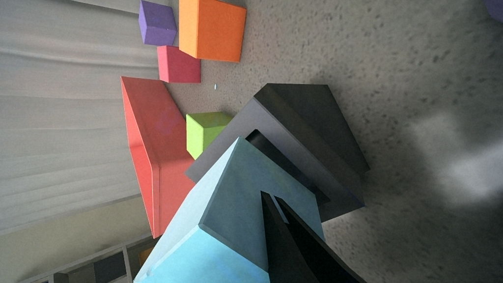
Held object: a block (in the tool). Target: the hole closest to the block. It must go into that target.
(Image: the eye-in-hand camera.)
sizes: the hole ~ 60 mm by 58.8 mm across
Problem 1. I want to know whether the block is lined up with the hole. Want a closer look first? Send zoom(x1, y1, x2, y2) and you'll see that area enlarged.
zoom(130, 13, 400, 283)
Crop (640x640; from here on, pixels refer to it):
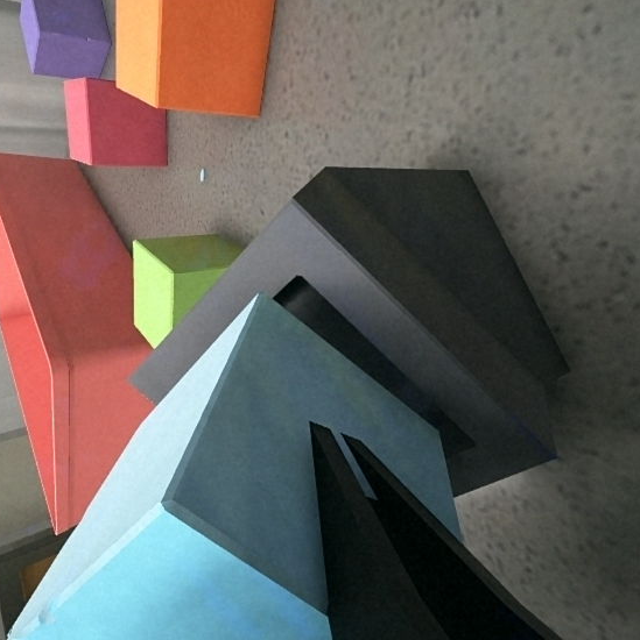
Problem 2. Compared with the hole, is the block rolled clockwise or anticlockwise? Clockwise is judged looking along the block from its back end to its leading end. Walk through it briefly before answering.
Across its leading end, its midline runs from [195, 362] to [362, 486]
Matched to the hole, that would run from [197, 360] to [360, 488]
So it's rolled about 2° anticlockwise
Final answer: anticlockwise
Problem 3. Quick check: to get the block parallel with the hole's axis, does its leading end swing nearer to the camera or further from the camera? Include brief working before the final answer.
If it were straight, the block would be seen about 49° from end-on
It's seen about 42° from end-on
Its back end leans 49 - 42 = 7° nearer to the camera, so its leading end points further from the camera
Final answer: nearer
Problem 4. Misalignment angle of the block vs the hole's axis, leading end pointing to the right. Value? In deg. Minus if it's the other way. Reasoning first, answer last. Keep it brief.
Leading end at [282, 427]
30 mm back along its center line: [260, 528]
If it were straight, that would be at [233, 529]
The difference has a component of 23.6 px to the right
At about 5.01 px/mm, that's 23.6 / 5.01 = 4.7 mm
Its back end leans asin(4.7 / 30) = 9° that way, so its leading end points to the left
Final answer: -9
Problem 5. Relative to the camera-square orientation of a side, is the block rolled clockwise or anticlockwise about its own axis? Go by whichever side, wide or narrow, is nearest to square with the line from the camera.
clockwise
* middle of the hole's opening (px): [310, 414]
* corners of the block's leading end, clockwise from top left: [262, 288], [440, 430], [298, 532], [140, 423]
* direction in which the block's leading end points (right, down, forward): [0.14, -0.44, 0.89]
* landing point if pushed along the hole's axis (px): [292, 405]
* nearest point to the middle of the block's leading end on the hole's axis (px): [301, 435]
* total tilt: 12°
